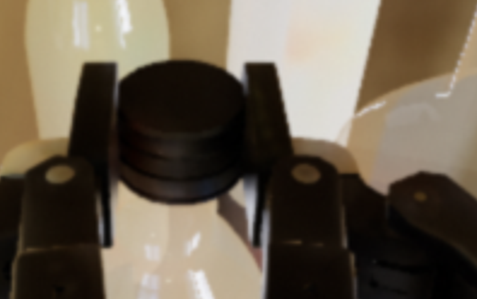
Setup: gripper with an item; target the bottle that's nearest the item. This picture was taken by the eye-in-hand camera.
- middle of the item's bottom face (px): (180, 161)
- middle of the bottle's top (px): (164, 178)
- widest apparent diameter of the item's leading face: 130 px
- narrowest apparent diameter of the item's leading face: 83 px
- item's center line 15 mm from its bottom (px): (180, 108)
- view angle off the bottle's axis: 42.4°
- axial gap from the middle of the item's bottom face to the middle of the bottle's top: 0.0036 m
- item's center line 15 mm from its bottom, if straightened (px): (181, 113)
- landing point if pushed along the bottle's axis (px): (180, 172)

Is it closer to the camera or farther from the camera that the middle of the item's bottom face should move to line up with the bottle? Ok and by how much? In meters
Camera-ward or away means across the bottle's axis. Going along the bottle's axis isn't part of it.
closer, 0.0018 m

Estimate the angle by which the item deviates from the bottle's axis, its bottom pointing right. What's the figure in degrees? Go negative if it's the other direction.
0.7

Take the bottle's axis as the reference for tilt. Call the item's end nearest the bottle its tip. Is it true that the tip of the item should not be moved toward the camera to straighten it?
Yes

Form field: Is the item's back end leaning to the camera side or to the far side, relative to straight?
The back end leans 6.7° to the far side.
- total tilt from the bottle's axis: 6.7°
